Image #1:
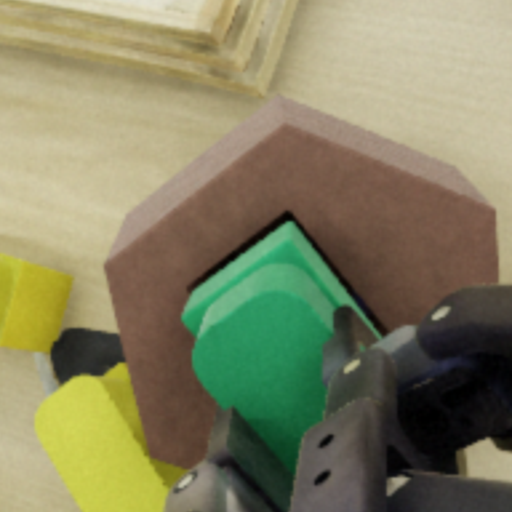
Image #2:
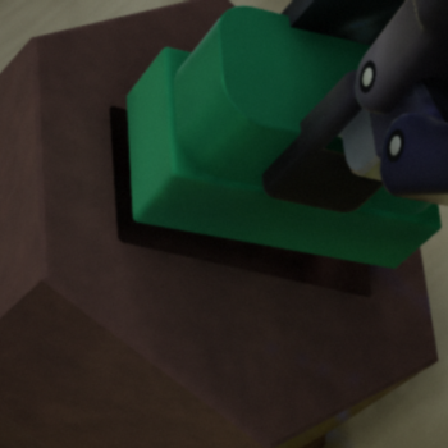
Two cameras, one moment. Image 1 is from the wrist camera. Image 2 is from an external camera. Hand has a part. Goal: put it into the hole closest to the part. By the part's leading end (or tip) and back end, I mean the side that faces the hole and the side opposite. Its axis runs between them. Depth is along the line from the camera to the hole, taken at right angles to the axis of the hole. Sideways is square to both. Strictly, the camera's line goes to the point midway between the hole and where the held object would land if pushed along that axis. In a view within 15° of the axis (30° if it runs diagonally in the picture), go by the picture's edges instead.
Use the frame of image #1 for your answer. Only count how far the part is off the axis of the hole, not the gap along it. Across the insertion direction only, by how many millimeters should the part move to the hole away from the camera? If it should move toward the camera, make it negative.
+0.7 mm

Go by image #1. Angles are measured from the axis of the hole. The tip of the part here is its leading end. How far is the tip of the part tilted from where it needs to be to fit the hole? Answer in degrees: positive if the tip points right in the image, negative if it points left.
+3°

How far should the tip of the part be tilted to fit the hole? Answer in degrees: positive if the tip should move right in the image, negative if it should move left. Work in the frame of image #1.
-3°

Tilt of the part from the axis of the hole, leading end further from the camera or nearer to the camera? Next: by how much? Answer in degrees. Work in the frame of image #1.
5 deg further

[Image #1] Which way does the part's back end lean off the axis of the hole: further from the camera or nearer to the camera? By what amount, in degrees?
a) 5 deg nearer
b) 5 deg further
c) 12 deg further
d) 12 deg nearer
a

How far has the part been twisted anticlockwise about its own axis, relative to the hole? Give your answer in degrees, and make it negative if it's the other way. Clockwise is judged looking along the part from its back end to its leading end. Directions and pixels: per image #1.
-1
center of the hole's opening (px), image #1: [314, 341]
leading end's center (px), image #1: [317, 354]
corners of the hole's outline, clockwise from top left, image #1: [184, 288], [288, 208], [435, 389], [338, 456]
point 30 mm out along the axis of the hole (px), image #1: [324, 397]
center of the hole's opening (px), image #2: [244, 204]
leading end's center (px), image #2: [264, 182]
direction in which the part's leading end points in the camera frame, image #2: [-0.50, 0.47, 0.73]
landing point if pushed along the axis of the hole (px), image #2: [241, 202]
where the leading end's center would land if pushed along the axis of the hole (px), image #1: [314, 339]

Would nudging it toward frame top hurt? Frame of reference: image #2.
Yes

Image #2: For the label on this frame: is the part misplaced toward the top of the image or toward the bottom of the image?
Top
